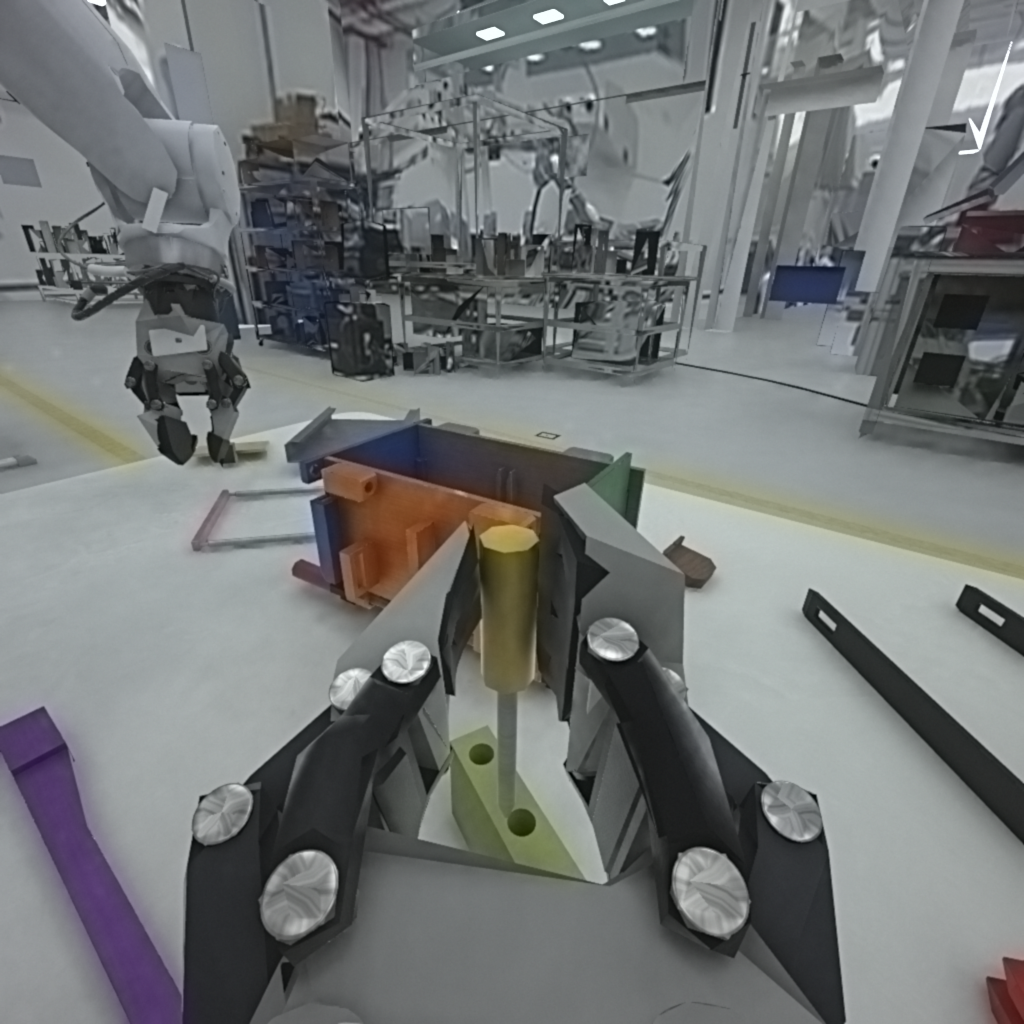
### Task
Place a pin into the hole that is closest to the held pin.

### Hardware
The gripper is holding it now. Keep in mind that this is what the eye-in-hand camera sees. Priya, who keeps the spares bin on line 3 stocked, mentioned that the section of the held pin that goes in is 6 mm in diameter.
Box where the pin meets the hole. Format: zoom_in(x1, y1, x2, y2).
zoom_in(430, 730, 620, 920)
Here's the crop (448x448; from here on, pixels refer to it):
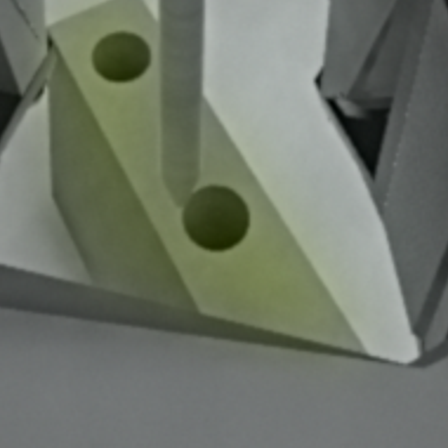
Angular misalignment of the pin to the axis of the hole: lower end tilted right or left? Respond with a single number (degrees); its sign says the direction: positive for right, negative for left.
1
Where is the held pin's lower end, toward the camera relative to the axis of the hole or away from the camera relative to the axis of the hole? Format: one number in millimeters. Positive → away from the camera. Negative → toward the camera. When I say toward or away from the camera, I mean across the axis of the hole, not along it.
-7
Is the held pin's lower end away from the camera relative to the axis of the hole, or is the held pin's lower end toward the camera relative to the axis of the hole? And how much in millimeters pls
Toward, 7 mm
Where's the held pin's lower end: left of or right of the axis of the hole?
Left
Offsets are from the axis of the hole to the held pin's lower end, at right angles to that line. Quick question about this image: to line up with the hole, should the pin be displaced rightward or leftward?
It should be displaced rightward.
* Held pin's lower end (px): [179, 202]
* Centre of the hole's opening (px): [216, 217]
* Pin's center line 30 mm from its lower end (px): [181, 50]
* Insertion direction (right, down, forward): [-0.03, 0.90, 0.43]
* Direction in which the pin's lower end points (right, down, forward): [-0.01, 0.91, 0.42]
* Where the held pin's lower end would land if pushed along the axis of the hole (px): [177, 260]
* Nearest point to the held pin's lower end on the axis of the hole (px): [219, 159]
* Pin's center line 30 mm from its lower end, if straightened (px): [184, 53]
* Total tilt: 1 degree
